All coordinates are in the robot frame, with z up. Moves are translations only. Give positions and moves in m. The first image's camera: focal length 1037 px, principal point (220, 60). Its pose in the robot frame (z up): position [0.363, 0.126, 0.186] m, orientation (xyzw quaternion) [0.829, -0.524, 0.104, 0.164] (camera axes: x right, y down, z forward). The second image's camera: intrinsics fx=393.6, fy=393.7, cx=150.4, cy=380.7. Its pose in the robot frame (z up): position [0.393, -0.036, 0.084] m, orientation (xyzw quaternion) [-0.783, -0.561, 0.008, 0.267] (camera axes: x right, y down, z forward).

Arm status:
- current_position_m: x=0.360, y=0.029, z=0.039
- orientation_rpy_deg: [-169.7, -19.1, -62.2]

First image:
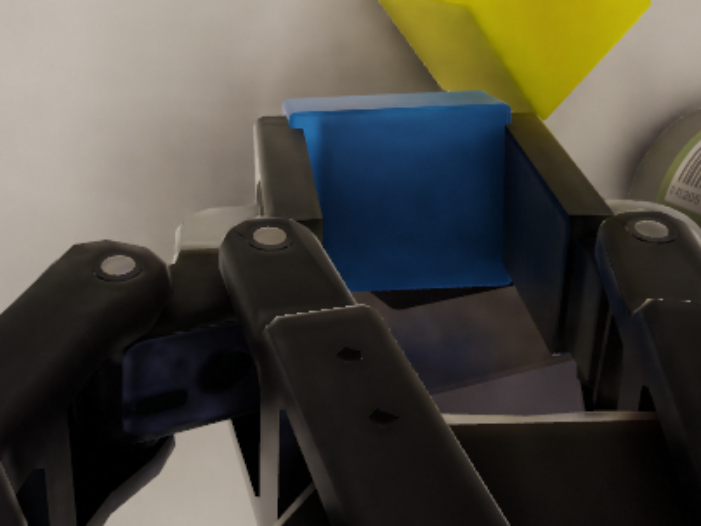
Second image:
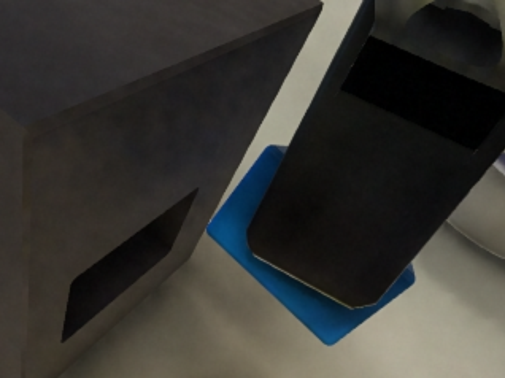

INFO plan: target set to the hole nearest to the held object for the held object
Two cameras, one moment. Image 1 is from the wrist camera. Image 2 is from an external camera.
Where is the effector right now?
x=0.360, y=0.029, z=0.039

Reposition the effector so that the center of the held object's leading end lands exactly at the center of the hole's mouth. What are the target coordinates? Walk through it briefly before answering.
Now at x=0.360, y=0.029, z=0.039
Move by x=0.003, y=-0.024, z=-0.016
x: 0.360 + 0.003 = 0.363
y: 0.029 - 0.024 = 0.005
z: 0.039 - 0.016 = 0.023
=> x=0.363, y=0.005, z=0.023
